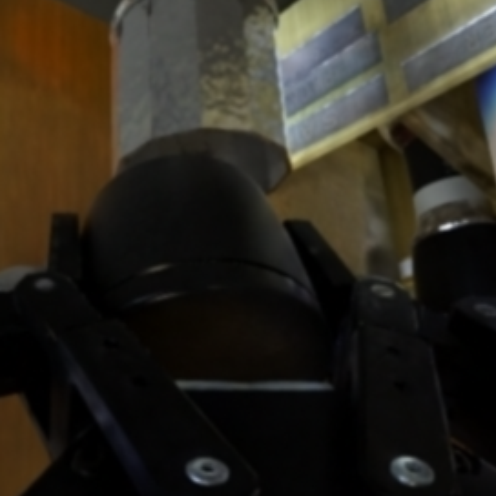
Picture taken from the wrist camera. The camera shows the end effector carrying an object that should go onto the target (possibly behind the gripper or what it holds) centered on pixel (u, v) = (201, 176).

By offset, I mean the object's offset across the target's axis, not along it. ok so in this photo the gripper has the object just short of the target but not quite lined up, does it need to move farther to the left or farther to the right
farther to the right
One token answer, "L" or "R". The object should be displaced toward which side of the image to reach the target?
R
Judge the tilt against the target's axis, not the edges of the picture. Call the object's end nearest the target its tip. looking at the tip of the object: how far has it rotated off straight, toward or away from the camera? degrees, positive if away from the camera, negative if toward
+25°
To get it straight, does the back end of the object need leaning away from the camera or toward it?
Away from the camera
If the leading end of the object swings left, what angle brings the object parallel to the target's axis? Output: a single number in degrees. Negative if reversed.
-5
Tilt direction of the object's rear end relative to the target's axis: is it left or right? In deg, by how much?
Right, 5°
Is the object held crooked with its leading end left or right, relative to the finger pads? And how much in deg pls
0°
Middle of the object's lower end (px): (175, 230)
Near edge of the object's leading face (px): (164, 154)
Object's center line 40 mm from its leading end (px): (194, 344)
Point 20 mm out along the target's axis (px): (205, 241)
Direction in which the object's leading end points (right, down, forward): [-0.03, -0.71, 0.70]
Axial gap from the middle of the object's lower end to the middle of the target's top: 1.64 cm
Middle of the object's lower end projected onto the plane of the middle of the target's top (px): (172, 177)
